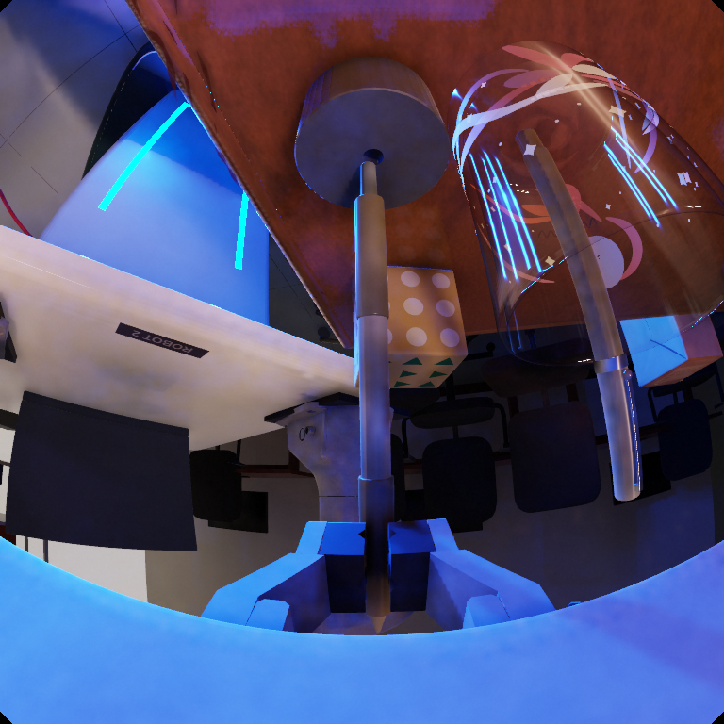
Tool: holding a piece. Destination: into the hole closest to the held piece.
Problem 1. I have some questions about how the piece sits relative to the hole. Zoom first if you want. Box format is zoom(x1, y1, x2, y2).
zoom(310, 130, 430, 250)
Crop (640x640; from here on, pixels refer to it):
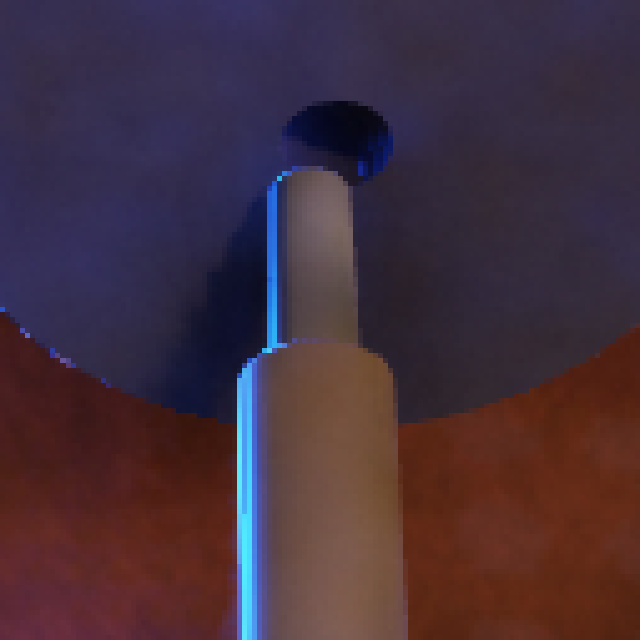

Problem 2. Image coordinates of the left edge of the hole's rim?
(279,149)

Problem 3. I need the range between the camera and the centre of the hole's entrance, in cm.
11.6 cm

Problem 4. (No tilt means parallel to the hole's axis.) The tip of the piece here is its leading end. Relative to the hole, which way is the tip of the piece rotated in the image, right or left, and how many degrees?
Right, 2 degrees

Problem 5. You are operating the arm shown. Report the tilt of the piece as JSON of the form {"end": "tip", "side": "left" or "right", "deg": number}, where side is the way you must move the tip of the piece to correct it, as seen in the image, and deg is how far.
{"end": "tip", "side": "left", "deg": 2}

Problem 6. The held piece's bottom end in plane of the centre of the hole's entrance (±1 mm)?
yes

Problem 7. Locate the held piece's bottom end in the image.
(309,188)

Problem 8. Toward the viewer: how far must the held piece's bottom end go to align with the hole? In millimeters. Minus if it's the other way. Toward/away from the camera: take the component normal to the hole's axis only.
+2.5

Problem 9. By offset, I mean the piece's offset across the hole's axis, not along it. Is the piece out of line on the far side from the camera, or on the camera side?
On the far side from the camera, 2.5 mm.

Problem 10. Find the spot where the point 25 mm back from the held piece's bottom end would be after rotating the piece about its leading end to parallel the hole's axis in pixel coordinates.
(328,467)

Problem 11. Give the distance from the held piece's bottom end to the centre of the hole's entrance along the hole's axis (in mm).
0.9 mm

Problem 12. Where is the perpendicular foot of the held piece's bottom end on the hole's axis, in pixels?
(337,153)

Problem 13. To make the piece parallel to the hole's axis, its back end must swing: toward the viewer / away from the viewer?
toward

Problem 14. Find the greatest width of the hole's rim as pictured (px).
114 px

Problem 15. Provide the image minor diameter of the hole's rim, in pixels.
88 px

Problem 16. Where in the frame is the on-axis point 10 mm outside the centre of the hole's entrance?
(345,242)

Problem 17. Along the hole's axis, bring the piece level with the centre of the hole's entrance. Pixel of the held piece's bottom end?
(308,180)
